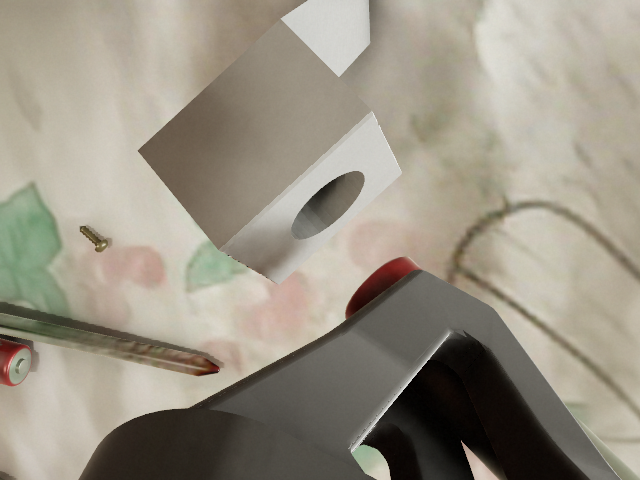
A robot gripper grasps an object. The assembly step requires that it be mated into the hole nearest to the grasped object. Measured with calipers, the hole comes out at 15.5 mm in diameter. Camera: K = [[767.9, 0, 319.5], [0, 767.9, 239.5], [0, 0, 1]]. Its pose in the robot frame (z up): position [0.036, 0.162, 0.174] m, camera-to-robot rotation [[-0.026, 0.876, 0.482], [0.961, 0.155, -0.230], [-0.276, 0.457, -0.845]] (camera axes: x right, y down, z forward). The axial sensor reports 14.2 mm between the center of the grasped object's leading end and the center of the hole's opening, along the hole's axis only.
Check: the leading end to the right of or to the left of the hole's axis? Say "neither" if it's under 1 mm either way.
left
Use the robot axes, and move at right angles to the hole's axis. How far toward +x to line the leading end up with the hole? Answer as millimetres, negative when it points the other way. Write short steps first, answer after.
Move to the right ≈ 3.1 mm, along [-0.62, 0.62, -0.49]
Move away from the viewer ≈ -0.1 mm, along [0.65, 0.06, -0.75]
x: 3.1 × -0.62 + -0.1 × 0.65 = -2.0 mm
So: -2.0
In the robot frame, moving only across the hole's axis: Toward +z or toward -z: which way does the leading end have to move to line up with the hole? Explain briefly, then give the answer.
Move to the right ≈ 3.1 mm, along [-0.62, 0.62, -0.49]
Move away from the viewer ≈ -0.1 mm, along [0.65, 0.06, -0.75]
z: 3.1 × -0.49 + -0.1 × -0.75 = -1.4 mm
So: -z
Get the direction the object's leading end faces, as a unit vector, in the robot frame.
[-0.39, -0.82, -0.43]
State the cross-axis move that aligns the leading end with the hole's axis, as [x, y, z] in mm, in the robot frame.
[-2.0, 1.9, -1.4]
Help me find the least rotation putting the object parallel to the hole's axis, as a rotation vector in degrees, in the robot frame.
[1, 1, -3]
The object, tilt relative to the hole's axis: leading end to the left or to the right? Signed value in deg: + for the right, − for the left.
-3
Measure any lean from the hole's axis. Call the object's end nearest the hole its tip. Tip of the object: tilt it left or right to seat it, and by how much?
Right by 3°
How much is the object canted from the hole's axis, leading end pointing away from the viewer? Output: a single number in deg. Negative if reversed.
1
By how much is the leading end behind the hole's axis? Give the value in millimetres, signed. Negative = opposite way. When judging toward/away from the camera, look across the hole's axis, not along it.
0.1
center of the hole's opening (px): [328, 206]
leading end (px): [370, 281]
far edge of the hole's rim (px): [338, 218]
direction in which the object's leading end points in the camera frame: [-0.66, -0.66, 0.36]
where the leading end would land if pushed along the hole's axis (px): [314, 218]
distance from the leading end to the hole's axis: 3.1 mm
